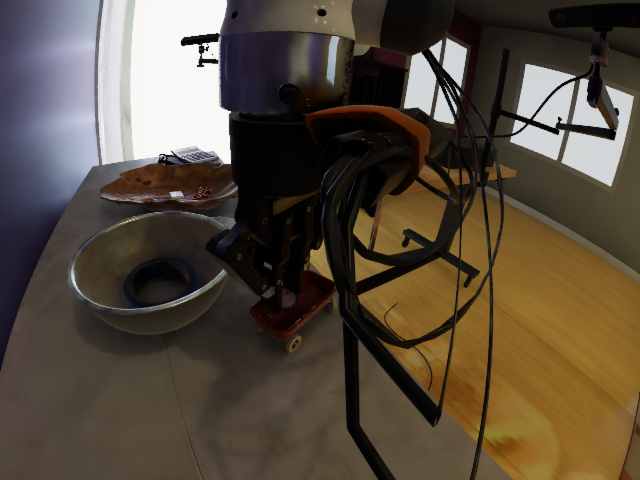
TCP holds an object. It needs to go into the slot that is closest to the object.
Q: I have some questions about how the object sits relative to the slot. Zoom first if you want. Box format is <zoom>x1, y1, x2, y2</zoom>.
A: <zoom>190, 200, 400, 410</zoom>
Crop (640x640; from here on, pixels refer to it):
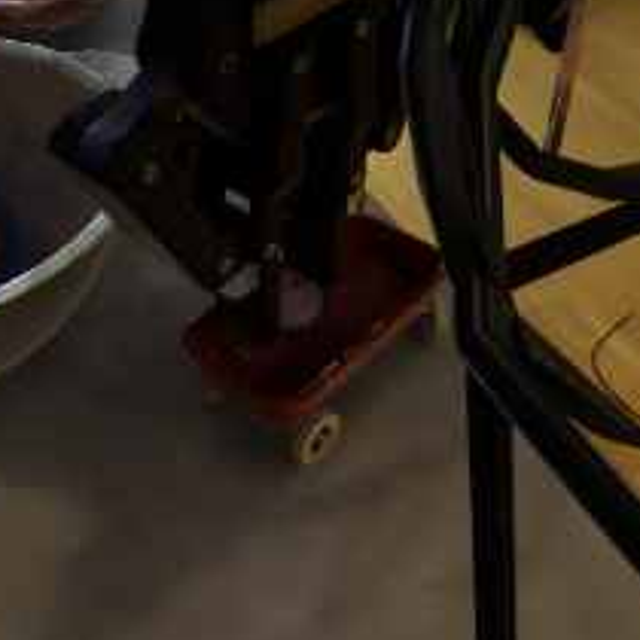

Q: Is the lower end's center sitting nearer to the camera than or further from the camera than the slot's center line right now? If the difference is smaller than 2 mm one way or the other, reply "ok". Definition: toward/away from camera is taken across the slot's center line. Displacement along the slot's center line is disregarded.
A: nearer

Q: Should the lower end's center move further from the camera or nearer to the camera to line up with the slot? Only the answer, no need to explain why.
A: further

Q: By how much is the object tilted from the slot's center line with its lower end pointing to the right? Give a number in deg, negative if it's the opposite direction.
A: 4

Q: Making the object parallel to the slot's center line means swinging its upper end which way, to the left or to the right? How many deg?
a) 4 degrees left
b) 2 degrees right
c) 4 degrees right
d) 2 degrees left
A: c

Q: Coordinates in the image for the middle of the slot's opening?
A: (325, 295)

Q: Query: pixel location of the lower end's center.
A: (281, 299)

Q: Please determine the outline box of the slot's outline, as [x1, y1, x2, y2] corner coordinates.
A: [180, 211, 452, 404]

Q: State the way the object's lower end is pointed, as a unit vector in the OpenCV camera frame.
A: [-0.05, 0.83, 0.56]

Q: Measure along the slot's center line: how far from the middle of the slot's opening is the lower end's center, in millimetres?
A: 6.4 mm

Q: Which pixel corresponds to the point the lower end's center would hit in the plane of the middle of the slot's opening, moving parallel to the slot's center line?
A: (280, 314)
